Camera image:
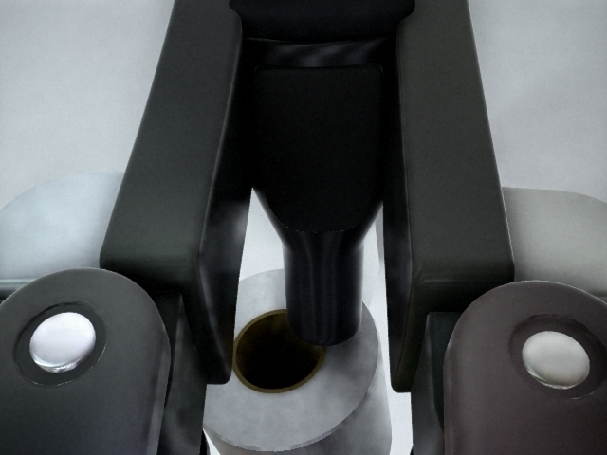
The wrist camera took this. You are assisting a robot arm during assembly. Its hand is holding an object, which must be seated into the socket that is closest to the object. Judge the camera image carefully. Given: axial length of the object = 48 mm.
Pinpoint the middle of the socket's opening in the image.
[278, 349]

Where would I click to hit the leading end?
[324, 319]

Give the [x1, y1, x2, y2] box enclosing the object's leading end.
[287, 292, 361, 348]

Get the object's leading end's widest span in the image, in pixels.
74 px

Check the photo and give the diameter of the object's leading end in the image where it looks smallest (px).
55 px

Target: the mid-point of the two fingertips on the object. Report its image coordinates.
[321, 60]

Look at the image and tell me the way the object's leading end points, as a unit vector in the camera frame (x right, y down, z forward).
[0.03, 0.76, 0.65]

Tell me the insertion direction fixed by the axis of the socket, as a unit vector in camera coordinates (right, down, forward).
[0.15, 0.64, 0.76]

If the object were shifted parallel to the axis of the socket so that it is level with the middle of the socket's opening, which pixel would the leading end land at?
[327, 330]

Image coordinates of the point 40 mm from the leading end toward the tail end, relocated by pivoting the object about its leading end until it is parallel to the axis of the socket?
[272, 106]

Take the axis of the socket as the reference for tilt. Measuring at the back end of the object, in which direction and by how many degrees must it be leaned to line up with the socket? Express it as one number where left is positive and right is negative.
+9°

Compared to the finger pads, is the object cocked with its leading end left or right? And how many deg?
Right, 1°

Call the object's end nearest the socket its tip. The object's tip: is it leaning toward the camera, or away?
toward

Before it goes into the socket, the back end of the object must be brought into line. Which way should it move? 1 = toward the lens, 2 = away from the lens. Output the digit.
1

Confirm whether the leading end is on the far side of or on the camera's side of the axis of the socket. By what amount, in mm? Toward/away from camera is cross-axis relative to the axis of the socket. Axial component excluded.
Far side, 0.6 mm

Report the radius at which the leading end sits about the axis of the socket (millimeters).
7.8 mm
